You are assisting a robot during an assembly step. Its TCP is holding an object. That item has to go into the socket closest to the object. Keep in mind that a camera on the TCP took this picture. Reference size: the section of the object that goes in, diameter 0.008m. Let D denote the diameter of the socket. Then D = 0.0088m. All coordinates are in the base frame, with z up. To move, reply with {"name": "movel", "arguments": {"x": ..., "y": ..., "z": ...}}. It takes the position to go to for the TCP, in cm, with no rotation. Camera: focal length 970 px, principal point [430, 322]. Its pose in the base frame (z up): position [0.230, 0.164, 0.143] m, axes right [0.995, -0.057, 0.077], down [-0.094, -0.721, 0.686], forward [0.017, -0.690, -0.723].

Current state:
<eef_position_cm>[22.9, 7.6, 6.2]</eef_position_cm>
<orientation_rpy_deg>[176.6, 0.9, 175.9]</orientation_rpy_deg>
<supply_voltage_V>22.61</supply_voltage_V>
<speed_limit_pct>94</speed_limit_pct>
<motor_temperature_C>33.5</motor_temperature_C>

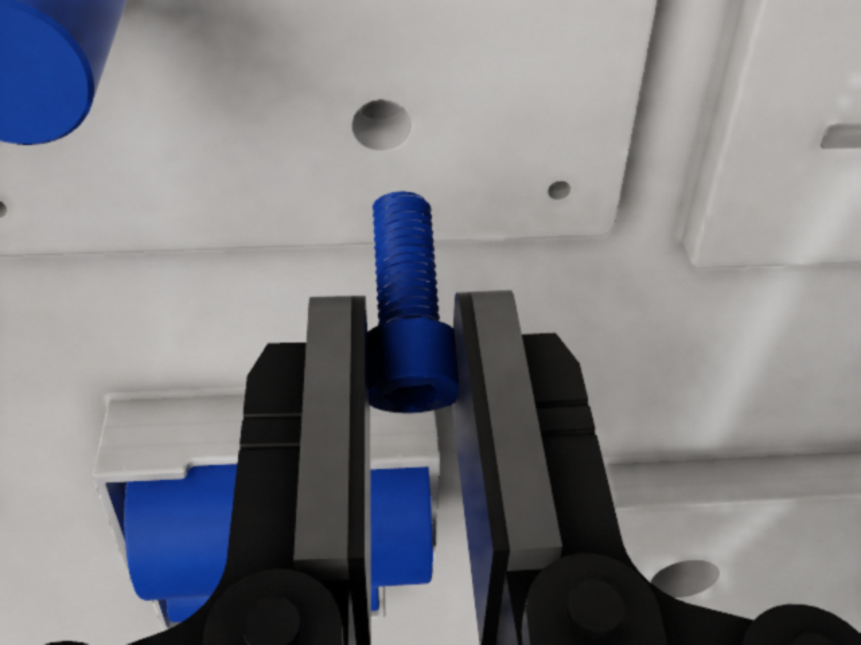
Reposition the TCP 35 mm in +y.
{"name": "movel", "arguments": {"x": 22.9, "y": 11.1, "z": 6.2}}
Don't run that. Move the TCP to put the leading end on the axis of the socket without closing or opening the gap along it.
{"name": "movel", "arguments": {"x": 22.7, "y": 7.6, "z": 6.2}}
